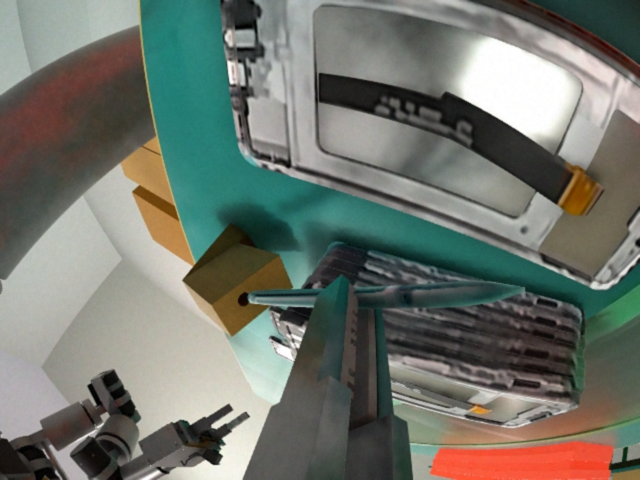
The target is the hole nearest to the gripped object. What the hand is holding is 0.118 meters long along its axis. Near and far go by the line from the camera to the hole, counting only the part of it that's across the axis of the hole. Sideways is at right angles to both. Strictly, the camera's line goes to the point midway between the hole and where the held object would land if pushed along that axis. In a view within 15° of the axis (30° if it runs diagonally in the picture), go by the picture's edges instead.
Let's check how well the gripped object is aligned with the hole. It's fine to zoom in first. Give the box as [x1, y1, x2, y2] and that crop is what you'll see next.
[210, 260, 310, 360]
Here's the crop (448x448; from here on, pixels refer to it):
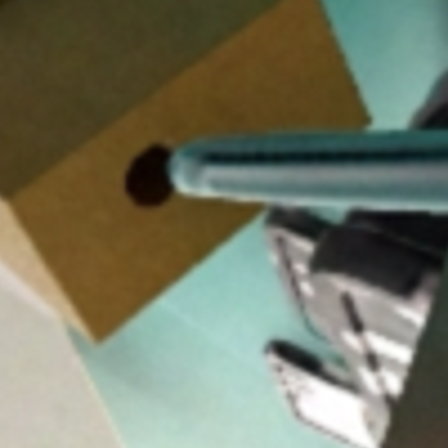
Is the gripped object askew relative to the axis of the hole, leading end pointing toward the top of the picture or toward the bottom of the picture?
down
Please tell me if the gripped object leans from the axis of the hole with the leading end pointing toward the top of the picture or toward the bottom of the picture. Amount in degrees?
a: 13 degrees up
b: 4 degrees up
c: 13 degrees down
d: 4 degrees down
c
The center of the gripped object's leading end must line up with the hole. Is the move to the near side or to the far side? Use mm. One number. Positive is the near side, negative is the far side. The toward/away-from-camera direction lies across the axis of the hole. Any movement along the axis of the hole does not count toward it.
-3.8
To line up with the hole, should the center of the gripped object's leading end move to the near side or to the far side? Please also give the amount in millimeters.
far side, 3.8 mm
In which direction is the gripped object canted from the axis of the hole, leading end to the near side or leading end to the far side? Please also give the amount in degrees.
far side, 9 degrees
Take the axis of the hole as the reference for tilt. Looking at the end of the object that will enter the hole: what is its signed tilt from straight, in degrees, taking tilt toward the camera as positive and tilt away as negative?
-9°
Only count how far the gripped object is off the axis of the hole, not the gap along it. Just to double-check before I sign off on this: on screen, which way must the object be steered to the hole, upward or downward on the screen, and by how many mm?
Downward, 2.9 mm
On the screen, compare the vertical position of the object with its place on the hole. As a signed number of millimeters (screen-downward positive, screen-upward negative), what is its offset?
-2.9 mm
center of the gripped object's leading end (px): (187, 163)
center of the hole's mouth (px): (155, 173)
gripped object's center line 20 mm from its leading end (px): (286, 166)
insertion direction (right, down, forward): [-0.70, -0.12, 0.71]
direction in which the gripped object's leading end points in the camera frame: [-0.69, 0.15, 0.71]
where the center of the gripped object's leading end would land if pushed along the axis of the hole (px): (143, 139)
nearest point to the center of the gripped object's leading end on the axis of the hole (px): (198, 199)
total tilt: 16 degrees
